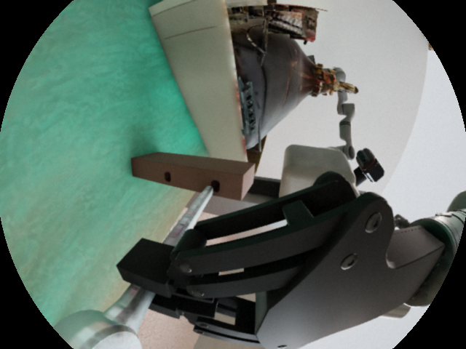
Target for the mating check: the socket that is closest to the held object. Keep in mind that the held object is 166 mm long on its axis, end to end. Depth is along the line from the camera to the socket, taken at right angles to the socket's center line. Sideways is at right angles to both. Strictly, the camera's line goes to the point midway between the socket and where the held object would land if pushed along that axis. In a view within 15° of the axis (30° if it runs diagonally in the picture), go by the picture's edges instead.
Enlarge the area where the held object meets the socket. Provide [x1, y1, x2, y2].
[170, 160, 270, 260]
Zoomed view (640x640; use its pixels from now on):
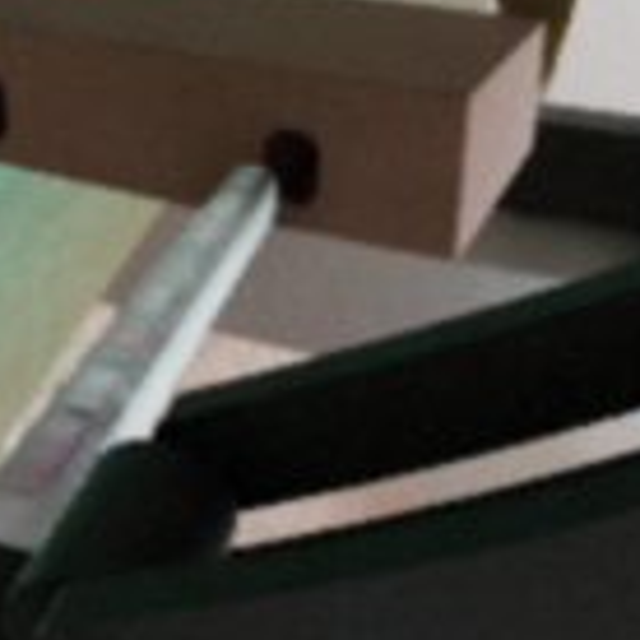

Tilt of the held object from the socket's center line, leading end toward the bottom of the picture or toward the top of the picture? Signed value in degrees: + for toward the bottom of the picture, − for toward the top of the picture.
-7

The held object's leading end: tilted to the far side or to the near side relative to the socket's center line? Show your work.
Leading end at (254, 193)
50 mm back along its center line: (148, 349)
If it were straight, that would be at (58, 344)
The difference has a component of 59.7 px to the near side
At about 6.43 px/mm, that's 59.7 / 6.43 = 9.3 mm
Its tail end leans asin(9.3 / 50) = 11° that way, so its leading end points to the far side
Final answer: Far side

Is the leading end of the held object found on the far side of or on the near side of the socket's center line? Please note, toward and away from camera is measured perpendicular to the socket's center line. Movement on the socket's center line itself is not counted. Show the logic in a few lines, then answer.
Leading end at (254, 193), socket at (290, 167)
Gap along the axis ≈ 3.8 mm
Pushed straight in, it lands at (265, 185)
Its miss has a component of 30.9 px to the far side
Scale that way ≈ 5.63 px/mm
Offset = 30.9 / 5.63 = 5.5 mm
Final answer: Far side
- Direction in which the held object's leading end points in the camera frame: [0.09, -0.24, 0.97]
